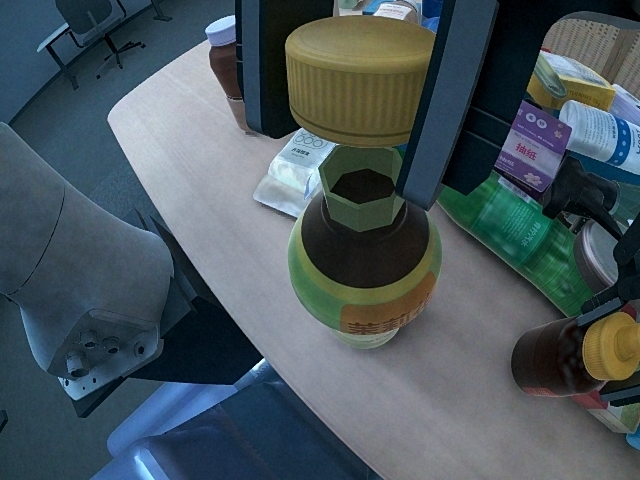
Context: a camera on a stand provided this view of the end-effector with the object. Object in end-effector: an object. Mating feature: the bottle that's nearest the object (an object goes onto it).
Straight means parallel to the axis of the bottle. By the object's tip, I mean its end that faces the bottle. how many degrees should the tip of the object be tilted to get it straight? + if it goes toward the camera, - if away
-6°

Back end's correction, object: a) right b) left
b

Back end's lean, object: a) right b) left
a

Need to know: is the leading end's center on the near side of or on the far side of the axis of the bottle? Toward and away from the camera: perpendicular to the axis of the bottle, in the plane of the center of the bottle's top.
Near side

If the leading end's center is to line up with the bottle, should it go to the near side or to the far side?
Far side

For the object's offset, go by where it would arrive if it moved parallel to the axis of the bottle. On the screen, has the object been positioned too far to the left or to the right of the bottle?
It has been positioned too far to the right.

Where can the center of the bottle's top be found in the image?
(362, 170)

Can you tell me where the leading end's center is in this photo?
(365, 104)

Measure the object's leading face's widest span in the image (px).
148

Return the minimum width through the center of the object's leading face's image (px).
78

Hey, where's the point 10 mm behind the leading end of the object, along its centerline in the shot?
(366, 62)

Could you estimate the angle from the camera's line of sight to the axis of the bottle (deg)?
39

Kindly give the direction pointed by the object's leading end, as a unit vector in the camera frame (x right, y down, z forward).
[0.07, 0.54, 0.84]

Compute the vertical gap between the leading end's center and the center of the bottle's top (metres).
0.0265

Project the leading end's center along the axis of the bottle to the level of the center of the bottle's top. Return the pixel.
(367, 178)
